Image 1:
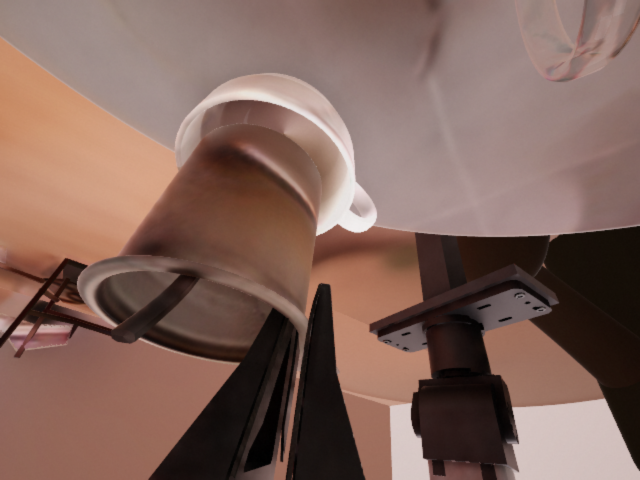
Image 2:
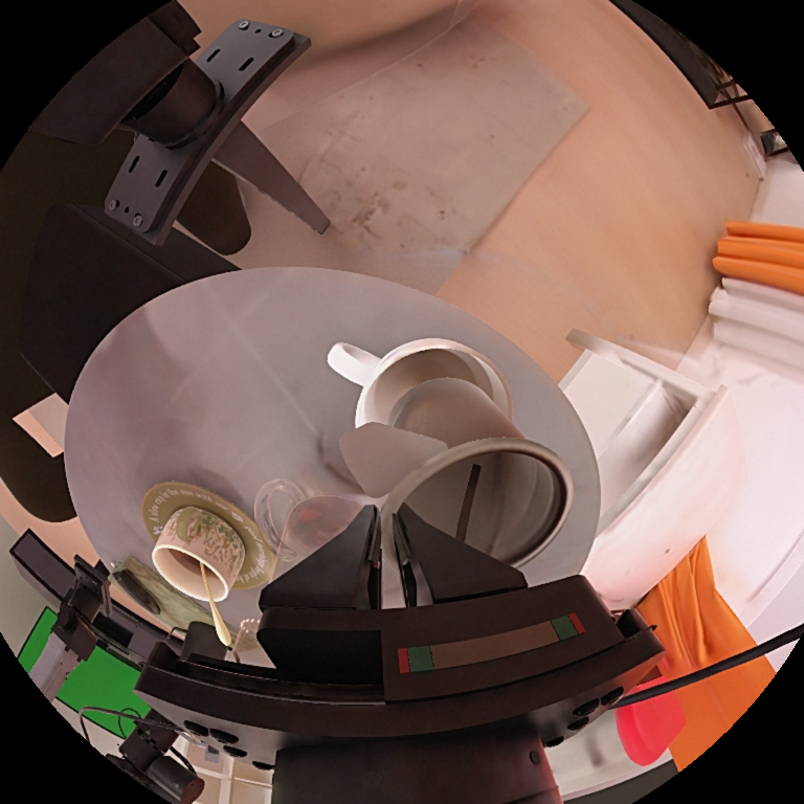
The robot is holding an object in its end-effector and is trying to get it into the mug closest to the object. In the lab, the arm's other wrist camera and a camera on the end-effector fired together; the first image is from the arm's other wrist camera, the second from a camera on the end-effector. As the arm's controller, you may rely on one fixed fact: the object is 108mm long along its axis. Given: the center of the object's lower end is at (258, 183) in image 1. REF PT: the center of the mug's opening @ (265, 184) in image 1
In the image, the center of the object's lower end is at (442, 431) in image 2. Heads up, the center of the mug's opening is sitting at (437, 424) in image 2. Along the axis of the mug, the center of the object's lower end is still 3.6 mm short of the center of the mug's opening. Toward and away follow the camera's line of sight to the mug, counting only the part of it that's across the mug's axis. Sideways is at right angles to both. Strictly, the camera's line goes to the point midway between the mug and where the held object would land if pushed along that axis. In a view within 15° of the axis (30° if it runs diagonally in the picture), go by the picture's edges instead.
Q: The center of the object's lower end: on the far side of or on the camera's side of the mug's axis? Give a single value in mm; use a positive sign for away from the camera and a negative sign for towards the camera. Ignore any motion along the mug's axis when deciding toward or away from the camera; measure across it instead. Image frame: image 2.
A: 4
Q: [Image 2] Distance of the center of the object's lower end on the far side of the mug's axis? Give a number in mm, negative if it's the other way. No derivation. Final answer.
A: 4
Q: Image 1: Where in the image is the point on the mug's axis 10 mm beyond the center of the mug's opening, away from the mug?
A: (261, 196)
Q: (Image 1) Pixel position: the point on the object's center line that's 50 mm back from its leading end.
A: (231, 254)
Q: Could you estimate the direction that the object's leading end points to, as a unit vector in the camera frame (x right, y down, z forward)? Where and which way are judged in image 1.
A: [0.11, -0.76, 0.64]
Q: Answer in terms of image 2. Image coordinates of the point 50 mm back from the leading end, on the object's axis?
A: (462, 479)
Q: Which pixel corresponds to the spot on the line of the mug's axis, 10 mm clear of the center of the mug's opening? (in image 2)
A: (440, 431)
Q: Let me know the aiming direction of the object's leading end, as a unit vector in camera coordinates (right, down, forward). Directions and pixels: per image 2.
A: [-0.08, -0.39, 0.92]
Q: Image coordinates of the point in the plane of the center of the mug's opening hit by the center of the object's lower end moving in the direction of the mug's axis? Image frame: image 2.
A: (441, 429)
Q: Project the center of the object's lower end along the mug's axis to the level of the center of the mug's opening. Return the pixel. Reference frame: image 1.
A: (260, 179)
